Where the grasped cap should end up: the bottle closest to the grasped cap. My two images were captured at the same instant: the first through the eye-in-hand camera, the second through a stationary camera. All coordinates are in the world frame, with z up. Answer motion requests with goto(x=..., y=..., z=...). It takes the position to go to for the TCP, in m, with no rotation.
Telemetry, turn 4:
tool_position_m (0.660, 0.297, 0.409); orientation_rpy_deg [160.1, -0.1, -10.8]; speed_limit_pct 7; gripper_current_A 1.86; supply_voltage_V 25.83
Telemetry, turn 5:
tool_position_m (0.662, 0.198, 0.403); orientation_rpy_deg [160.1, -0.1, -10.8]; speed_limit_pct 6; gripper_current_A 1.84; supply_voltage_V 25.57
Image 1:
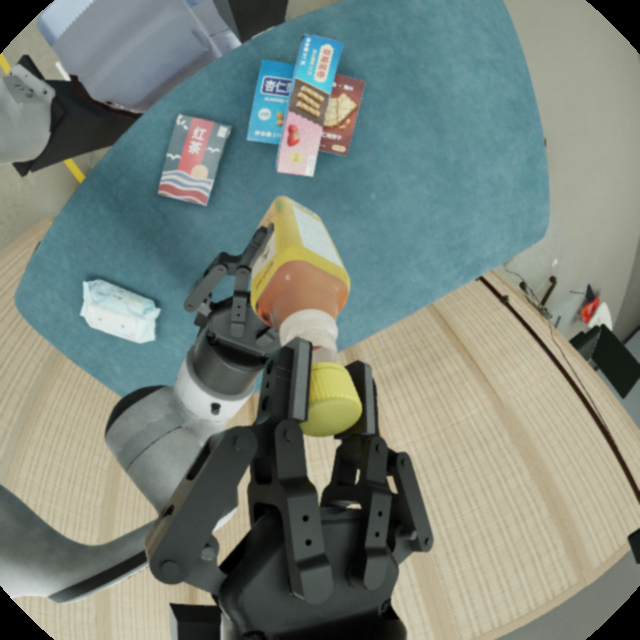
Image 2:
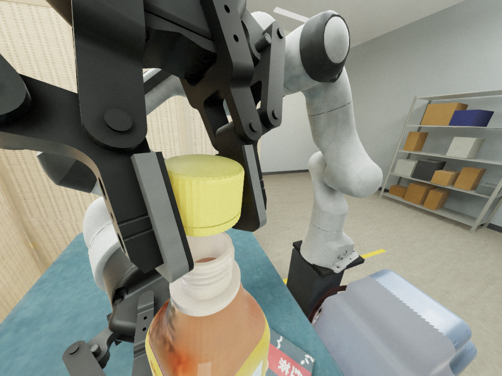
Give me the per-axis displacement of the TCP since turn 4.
(0.002, -0.099, -0.006)
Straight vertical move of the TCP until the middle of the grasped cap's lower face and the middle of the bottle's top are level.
goto(x=0.662, y=0.198, z=0.387)
